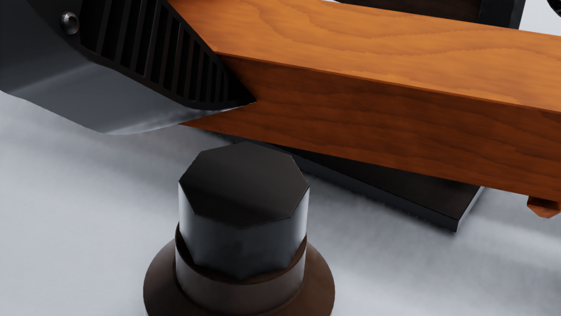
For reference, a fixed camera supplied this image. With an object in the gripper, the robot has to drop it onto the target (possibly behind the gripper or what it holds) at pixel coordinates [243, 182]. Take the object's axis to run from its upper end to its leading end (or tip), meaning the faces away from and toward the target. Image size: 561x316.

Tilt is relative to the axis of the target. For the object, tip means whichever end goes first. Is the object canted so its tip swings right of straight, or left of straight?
Right
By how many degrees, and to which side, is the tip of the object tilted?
11° to the right
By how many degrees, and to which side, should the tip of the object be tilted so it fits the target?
11° to the left
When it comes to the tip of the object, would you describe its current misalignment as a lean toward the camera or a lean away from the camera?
Away
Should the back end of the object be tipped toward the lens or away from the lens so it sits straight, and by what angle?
Away from the lens, 7°
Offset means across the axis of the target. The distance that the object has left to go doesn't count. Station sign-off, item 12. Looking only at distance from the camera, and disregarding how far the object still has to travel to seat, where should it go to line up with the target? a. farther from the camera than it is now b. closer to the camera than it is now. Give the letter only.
a
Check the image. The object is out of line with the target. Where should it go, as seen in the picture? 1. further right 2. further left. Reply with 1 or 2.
1
